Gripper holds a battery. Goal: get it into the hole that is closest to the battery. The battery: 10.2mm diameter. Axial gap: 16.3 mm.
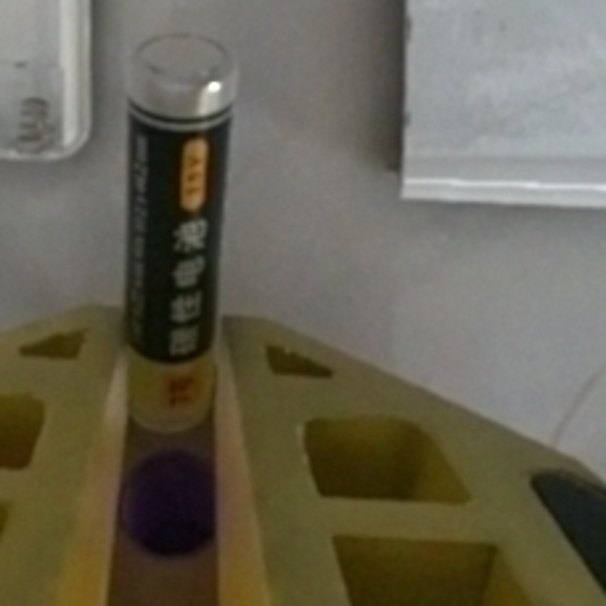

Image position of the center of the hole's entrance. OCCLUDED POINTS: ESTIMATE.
(172, 501)
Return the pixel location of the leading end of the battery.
(166, 402)
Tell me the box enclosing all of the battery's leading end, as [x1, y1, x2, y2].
[122, 365, 210, 442]
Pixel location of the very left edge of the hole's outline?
(122, 510)
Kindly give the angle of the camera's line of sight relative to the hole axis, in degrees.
30 degrees
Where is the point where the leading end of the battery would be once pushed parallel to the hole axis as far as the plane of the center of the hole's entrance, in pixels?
(176, 487)
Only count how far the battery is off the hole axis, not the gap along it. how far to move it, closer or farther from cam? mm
closer, 1.6 mm
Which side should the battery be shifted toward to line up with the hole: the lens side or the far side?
the lens side
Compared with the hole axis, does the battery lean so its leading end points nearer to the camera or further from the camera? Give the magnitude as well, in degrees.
Nearer, 4 degrees
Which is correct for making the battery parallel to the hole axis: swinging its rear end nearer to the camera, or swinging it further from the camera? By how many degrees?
Nearer, 4 degrees
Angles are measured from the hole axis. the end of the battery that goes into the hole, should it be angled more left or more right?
right
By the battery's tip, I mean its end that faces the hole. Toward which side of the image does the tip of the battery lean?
Left
